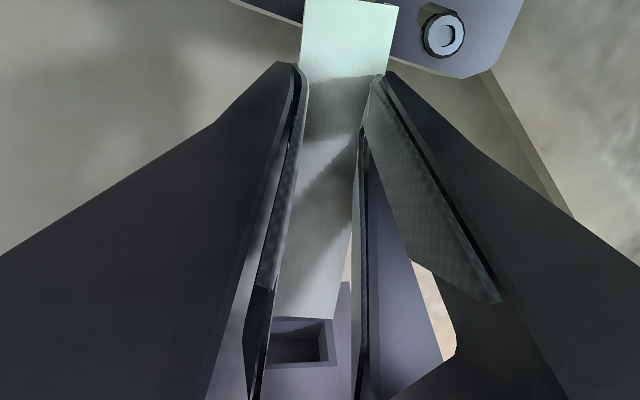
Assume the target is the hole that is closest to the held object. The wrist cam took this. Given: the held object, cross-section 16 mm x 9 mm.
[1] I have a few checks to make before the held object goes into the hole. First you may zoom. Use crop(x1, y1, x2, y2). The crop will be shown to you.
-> crop(100, 100, 400, 400)
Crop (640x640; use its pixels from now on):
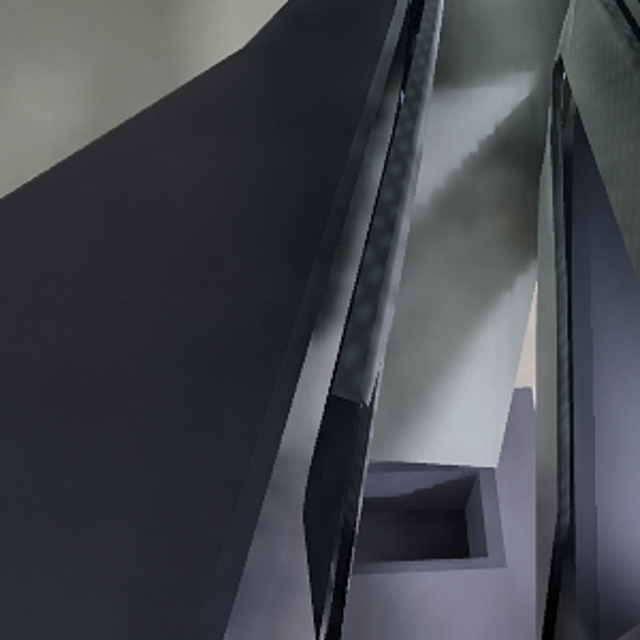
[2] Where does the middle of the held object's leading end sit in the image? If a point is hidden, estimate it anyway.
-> (432, 437)
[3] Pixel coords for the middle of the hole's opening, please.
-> (411, 514)
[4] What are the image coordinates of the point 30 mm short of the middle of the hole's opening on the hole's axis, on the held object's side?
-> (440, 393)
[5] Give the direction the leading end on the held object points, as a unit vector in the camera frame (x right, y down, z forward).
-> [-0.14, 0.86, 0.48]
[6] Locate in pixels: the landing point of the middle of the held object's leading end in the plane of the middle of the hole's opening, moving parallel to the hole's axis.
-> (425, 464)
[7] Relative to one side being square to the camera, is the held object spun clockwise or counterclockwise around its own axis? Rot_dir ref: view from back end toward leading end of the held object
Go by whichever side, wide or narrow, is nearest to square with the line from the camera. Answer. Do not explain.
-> Counterclockwise
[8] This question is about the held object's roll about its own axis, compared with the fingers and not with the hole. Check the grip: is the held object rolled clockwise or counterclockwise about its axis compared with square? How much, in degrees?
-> Counterclockwise, 2°
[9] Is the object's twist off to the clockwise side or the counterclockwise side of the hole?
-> clockwise
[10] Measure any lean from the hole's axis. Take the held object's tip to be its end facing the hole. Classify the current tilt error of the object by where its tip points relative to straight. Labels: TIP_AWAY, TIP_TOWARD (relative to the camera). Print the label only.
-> TIP_TOWARD
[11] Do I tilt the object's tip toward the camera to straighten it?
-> No.
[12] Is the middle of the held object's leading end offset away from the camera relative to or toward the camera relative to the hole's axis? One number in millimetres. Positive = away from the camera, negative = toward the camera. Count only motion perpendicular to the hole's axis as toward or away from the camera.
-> +7.1
